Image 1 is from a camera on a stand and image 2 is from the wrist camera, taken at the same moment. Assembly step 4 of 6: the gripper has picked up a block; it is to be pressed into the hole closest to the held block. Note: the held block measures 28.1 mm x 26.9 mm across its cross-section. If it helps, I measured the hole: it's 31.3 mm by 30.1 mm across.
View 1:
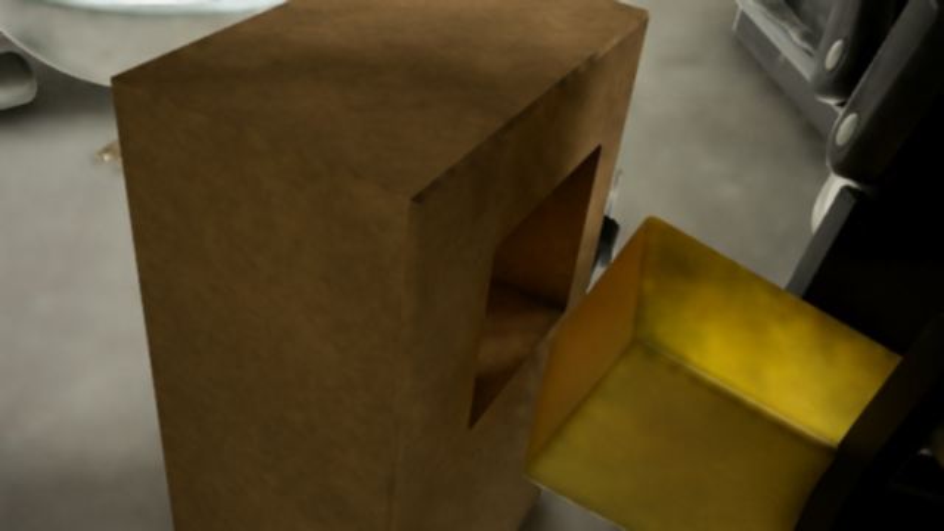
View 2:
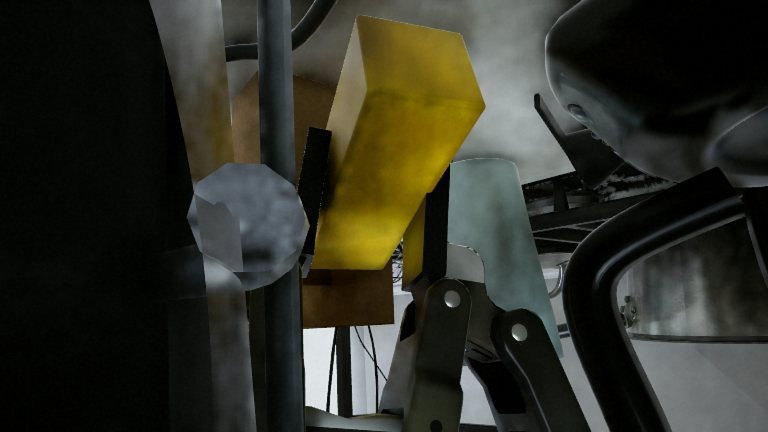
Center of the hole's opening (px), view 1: x=536, y=284
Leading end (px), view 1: x=585, y=339
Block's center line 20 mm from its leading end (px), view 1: x=717, y=412
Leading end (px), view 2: x=343, y=237
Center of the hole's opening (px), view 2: x=321, y=245
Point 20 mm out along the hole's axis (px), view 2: x=348, y=238
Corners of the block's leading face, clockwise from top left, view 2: x=304, y=205, x=374, y=209, x=383, y=270, x=307, y=270
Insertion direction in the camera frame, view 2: [-0.58, 0.19, 0.79]
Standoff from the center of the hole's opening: 9.4 mm
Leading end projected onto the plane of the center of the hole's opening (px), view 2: x=330, y=241
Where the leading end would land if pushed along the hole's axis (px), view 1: x=520, y=311
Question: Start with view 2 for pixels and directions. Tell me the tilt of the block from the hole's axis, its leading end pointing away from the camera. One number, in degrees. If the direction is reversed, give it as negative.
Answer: 9.6
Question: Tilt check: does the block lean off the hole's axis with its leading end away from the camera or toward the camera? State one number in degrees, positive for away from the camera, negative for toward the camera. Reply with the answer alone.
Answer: 9.6
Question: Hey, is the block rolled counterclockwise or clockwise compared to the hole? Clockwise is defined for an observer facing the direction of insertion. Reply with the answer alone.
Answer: Clockwise
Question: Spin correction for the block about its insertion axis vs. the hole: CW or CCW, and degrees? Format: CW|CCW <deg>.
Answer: CCW 4.1
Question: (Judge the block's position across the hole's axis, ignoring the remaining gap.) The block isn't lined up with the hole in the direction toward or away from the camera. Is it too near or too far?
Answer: Too far
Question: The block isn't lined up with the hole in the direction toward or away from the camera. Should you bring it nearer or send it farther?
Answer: Nearer
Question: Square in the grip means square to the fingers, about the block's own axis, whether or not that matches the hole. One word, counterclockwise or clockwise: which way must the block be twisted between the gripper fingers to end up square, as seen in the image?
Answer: clockwise
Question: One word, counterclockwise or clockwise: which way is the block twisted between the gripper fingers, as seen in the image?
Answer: counterclockwise
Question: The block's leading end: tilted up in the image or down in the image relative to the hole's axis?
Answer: Down
